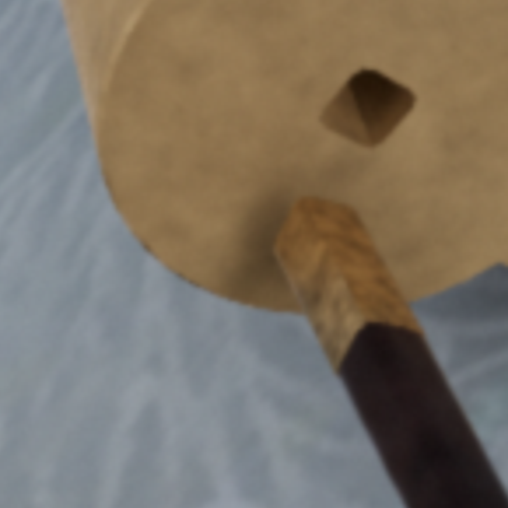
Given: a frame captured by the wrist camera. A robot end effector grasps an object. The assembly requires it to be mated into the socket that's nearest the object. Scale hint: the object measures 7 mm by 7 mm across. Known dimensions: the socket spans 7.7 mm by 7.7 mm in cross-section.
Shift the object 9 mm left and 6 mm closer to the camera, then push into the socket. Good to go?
Not yet. That move goes the wrong way. Tilt the object's back end 5° left and 4° farther from the camera, pivoting on its leading end. Twist it 12° clockwise, as seen from its back end. Move the object 9 mm right and 6 mm closer to the camera. Then guide it straight in.
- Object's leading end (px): [313, 225]
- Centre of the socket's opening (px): [368, 108]
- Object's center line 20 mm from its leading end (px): [374, 344]
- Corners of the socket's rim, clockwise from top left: [362, 63], [422, 96], [373, 152], [313, 120]
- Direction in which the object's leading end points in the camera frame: [-0.31, -0.49, 0.82]
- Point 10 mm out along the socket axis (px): [392, 170]
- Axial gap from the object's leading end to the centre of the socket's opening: 7 mm
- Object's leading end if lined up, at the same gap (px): [383, 148]
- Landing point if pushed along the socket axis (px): [299, 184]
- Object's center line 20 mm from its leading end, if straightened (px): [359, 362]
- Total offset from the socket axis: 11 mm
